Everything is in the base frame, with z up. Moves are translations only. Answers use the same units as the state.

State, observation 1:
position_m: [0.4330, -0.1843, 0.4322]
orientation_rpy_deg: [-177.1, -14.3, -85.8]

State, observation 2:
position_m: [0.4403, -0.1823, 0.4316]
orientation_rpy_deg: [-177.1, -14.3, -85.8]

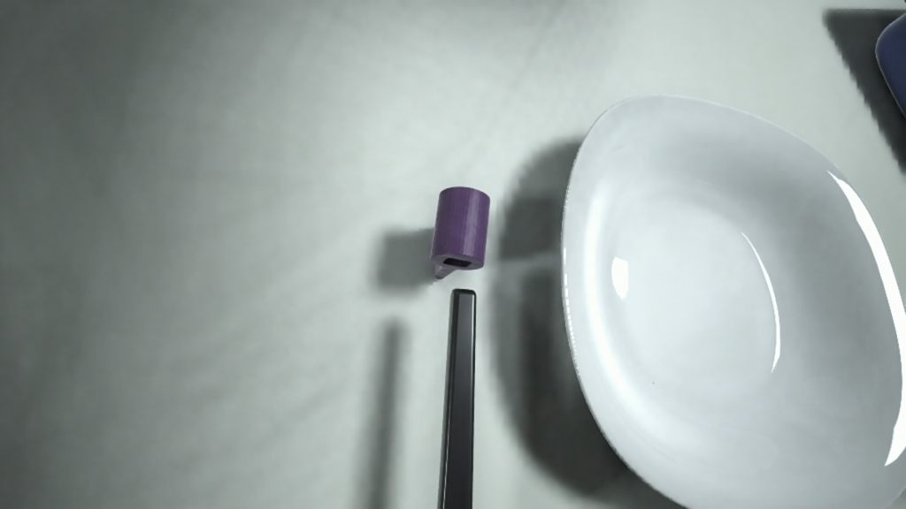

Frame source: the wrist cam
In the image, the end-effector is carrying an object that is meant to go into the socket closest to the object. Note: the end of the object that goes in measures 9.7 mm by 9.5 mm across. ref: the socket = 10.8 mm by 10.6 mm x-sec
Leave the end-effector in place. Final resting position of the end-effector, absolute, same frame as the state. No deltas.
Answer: [0.4403, -0.1823, 0.4316]
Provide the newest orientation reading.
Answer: [-177.1, -14.3, -85.8]
